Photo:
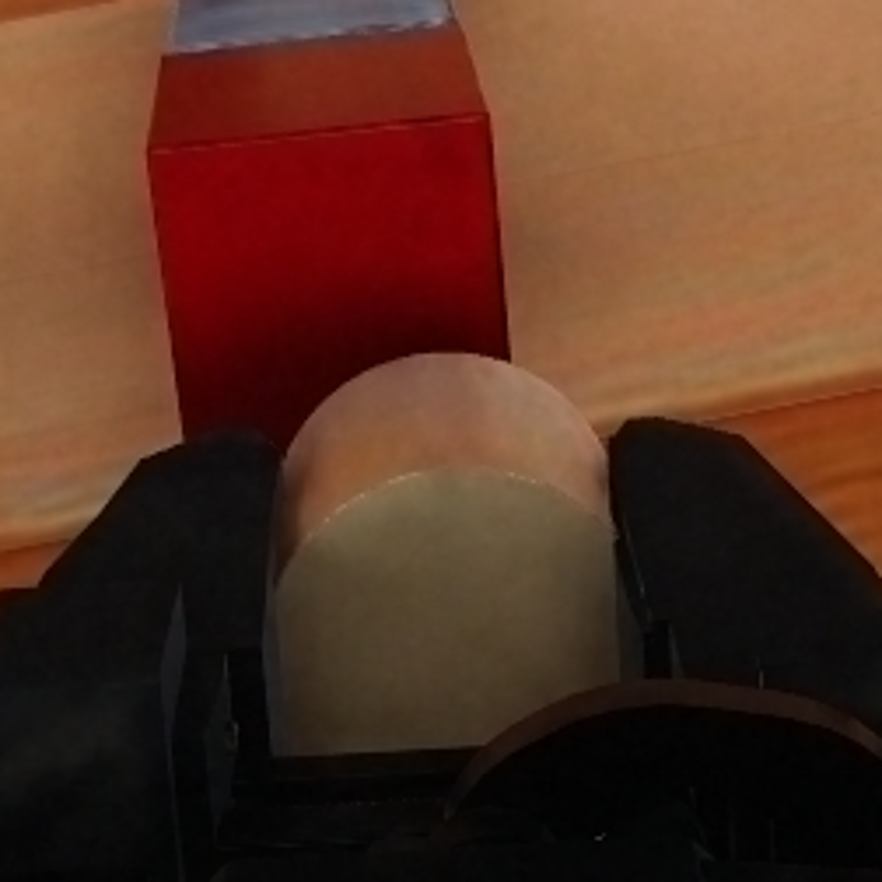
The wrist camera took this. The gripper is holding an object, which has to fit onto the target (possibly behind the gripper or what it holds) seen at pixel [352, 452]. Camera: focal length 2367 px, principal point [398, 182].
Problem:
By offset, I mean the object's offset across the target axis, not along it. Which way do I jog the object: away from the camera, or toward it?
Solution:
toward
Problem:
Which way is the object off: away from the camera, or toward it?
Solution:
away
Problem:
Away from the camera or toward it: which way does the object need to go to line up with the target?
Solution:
toward
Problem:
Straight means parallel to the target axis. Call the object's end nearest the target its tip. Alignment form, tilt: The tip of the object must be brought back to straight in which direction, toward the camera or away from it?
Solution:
The tip must be brought back 5° toward the camera.
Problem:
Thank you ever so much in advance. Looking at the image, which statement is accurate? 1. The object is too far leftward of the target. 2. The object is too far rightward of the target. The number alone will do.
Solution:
2
